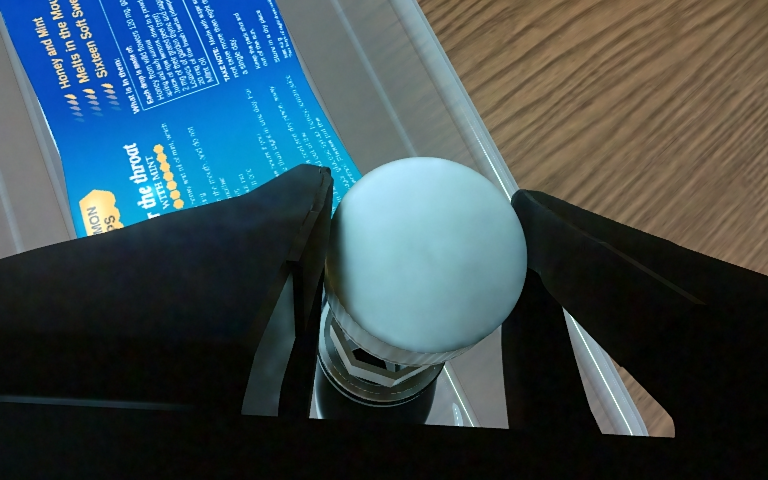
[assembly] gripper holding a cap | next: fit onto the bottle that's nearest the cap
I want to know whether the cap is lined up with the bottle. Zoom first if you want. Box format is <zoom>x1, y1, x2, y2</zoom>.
<zoom>220, 90, 580, 450</zoom>
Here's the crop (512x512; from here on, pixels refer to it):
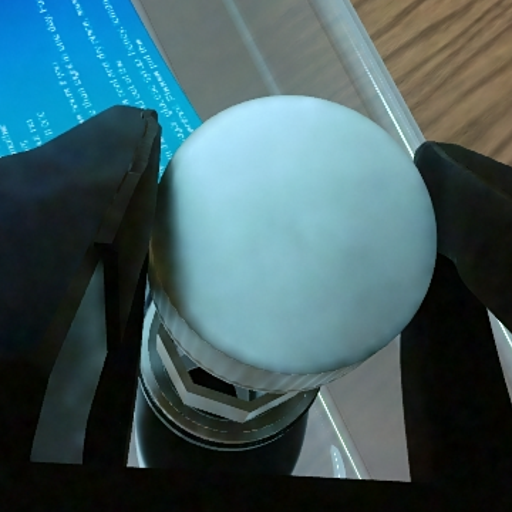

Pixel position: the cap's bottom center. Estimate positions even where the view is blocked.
(276, 262)

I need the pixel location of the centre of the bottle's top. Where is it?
(242, 327)

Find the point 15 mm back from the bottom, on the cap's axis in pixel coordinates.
(295, 228)

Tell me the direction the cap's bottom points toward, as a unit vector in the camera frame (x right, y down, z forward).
[-0.08, 0.28, 0.96]

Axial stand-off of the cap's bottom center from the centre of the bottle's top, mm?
Can't tell exactly when looking along the axis: about 27 to 42 mm. A side view would help.

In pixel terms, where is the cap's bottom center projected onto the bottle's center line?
(266, 272)

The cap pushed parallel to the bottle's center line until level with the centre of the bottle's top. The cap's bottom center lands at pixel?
(250, 319)

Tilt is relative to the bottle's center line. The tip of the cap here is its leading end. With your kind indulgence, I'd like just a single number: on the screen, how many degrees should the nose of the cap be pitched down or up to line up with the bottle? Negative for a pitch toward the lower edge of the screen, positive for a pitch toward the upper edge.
-3°

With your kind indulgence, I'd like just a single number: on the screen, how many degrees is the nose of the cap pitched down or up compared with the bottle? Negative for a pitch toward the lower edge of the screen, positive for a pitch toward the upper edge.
+3°

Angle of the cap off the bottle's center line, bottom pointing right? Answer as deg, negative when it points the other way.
0

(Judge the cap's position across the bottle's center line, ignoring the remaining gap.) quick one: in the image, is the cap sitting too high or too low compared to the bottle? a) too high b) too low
a

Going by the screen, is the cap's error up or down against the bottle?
The error is up on the screen.

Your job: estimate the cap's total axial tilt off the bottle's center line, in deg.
3°
